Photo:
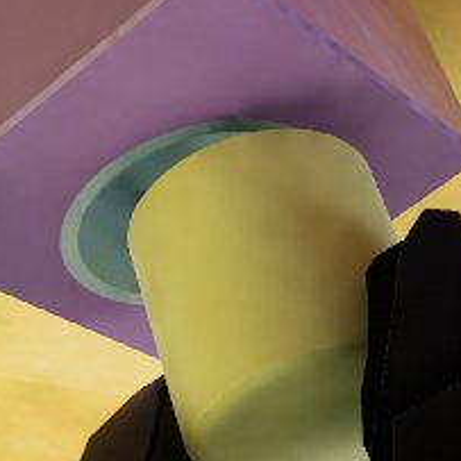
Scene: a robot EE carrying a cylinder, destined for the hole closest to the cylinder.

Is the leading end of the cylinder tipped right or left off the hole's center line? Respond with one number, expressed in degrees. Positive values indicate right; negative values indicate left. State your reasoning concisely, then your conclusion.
Leading end at [251, 215]
20 mm back along its center line: [300, 358]
If it were straight, that would be at [304, 359]
The difference has a component of 3.3 px left
At about 9.45 px/mm, that's 3.3 / 9.45 = 0.3 mm
Its rear end leans asin(0.3 / 20) = 1° that way, so its leading end points right
Answer: 1
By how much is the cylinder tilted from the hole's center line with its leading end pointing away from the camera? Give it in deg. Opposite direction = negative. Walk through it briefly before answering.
If it were straight, the cylinder would be seen about 54° from end-on
It's seen about 53° from end-on
Its rear end leans 54 - 53 = 1° toward the camera, so its leading end points away from the camera
Answer: 1
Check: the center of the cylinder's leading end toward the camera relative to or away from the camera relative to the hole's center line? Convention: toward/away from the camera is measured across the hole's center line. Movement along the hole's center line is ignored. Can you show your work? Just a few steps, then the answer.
Leading end at [251, 215], hole at [200, 218]
Gap along the axis ≈ 5.0 mm
Pushed straight in, it lands at [238, 182]
Its miss has a component of 20.8 px toward the camera
Scale that way ≈ 5.11 px/mm
Offset = 20.8 / 5.11 = 4.1 mm
Answer: Toward
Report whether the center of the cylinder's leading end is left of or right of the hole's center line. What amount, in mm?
Right, 5.5 mm
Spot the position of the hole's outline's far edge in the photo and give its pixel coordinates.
[225, 283]
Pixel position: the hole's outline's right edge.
[320, 175]
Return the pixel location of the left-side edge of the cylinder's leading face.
[131, 256]
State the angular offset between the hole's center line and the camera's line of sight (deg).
54°
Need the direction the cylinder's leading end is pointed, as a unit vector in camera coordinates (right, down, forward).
[-0.23, -0.77, 0.60]
